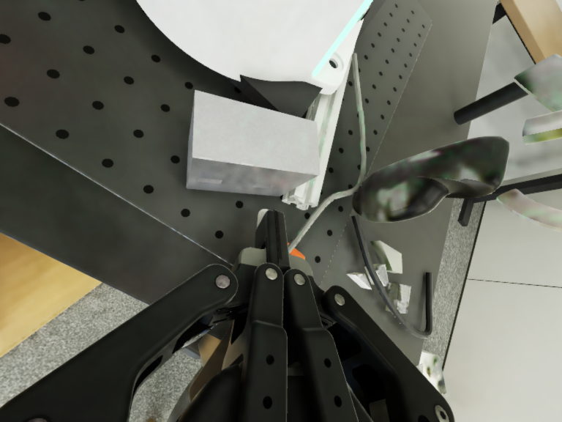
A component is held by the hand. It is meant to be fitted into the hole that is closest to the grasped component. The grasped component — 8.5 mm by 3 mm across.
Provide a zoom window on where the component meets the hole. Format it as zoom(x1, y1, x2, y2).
zoom(210, 130, 310, 230)
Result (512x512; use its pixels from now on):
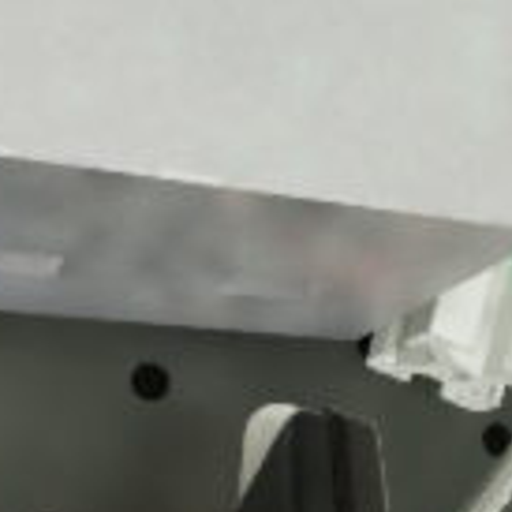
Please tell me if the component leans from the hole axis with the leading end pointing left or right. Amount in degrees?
right, 6.3 deg
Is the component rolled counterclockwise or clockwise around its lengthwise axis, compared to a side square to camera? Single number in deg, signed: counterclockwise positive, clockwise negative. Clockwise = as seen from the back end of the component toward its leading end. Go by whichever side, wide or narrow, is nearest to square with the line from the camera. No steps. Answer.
2.7
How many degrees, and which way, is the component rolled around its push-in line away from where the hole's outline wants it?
22.6° counterclockwise.
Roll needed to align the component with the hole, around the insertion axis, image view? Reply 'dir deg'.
cw 22.6
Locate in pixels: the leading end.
(283, 408)
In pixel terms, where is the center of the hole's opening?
(273, 289)
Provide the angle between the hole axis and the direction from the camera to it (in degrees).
73.6 deg
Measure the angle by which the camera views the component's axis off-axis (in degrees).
70.7 deg
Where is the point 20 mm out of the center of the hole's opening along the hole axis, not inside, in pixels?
(275, 445)
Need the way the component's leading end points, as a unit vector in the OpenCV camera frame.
[0.07, -0.94, 0.33]
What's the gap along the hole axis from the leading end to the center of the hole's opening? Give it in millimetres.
15.6 mm
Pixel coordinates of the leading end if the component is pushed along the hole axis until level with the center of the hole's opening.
(281, 287)
